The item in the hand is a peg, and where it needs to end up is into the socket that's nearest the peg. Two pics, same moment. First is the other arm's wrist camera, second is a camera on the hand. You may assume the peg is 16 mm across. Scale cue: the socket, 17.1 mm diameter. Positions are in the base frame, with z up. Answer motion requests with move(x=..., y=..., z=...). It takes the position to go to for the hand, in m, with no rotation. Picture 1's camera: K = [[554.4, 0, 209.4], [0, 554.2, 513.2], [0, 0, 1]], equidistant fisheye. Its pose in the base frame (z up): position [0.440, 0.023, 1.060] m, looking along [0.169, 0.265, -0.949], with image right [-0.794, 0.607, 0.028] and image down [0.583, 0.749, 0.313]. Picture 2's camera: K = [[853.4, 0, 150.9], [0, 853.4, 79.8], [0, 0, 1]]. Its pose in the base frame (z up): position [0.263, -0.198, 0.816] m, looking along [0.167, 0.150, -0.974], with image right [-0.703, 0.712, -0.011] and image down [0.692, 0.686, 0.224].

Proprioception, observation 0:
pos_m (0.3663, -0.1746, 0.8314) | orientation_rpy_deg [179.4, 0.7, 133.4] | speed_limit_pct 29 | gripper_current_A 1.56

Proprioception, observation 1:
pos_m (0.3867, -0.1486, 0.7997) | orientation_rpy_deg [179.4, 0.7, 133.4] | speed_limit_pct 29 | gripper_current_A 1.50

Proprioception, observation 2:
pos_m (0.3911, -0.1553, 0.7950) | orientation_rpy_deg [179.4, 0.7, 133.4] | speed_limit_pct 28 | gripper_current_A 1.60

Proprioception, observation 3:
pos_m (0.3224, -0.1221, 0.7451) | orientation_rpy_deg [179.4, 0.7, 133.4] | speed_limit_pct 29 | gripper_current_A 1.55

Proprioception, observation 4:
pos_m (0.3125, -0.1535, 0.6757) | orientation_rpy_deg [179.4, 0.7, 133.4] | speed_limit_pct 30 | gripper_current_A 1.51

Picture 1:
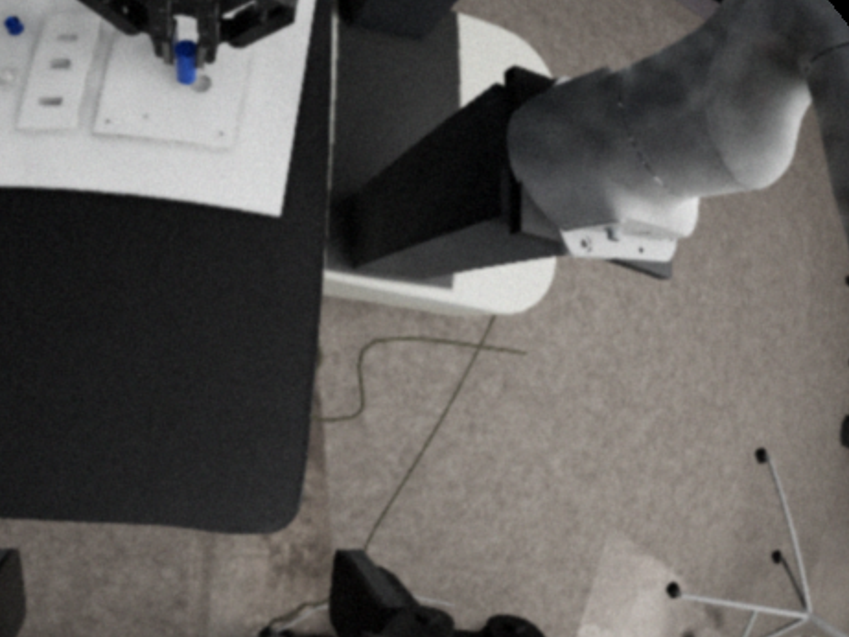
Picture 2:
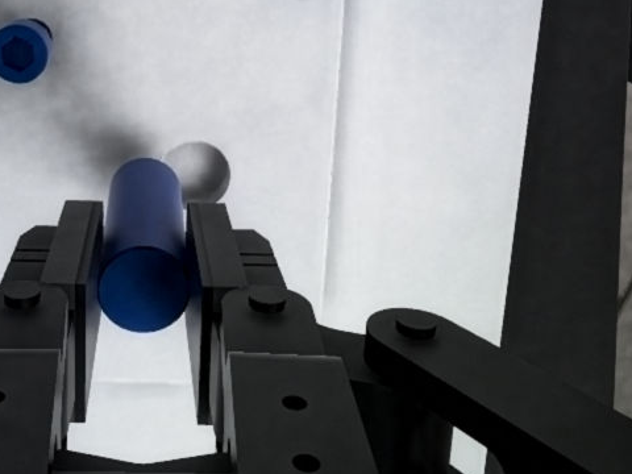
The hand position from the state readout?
(0.3125, -0.1535, 0.6757)
